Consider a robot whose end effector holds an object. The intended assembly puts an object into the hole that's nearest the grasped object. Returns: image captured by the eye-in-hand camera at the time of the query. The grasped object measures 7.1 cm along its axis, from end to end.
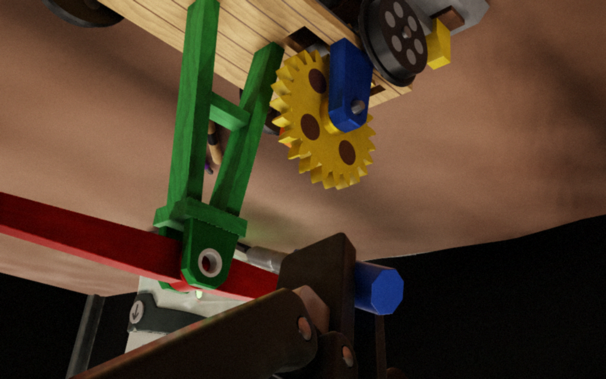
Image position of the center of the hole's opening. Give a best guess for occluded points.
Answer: (210, 262)
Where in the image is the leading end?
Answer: (251, 253)
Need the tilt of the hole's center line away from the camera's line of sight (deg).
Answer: 36 degrees
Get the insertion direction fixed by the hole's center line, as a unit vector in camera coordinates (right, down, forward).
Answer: [-0.70, 0.22, 0.67]
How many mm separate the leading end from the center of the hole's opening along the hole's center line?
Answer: 29.3 mm
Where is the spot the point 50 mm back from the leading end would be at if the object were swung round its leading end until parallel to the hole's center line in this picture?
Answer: (354, 231)
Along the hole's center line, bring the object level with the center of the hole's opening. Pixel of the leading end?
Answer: (205, 264)
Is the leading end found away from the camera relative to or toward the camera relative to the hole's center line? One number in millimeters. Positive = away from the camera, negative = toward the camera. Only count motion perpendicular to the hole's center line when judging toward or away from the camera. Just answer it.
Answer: -2.3
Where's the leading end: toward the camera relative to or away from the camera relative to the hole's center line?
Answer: Toward
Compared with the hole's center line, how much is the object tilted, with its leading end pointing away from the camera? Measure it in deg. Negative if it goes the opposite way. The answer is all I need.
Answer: 12
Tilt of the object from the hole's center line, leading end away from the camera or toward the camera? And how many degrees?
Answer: Away, 12 degrees
